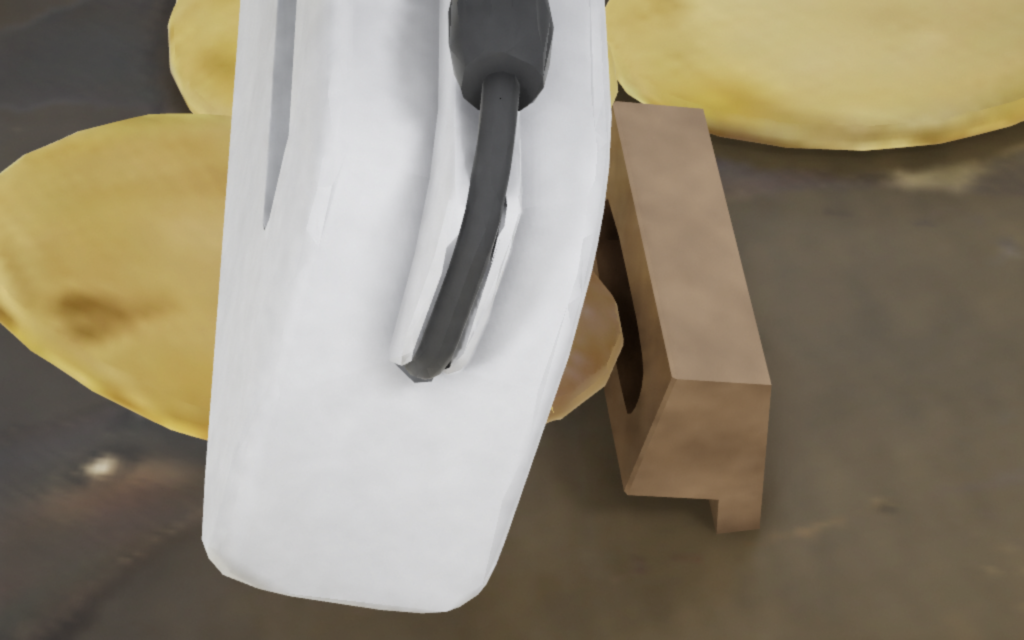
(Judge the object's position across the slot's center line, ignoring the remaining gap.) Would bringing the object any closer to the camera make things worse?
Yes
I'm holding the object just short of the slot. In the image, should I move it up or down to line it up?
up
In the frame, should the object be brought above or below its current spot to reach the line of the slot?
Above
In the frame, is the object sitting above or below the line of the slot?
Below
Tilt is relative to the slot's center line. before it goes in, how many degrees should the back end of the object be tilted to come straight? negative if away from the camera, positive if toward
-4°
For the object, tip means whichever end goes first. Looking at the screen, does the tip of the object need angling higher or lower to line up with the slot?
Higher
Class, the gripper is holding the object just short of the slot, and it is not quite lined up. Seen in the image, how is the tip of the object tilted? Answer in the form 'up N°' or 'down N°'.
down 4°
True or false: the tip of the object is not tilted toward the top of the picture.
True
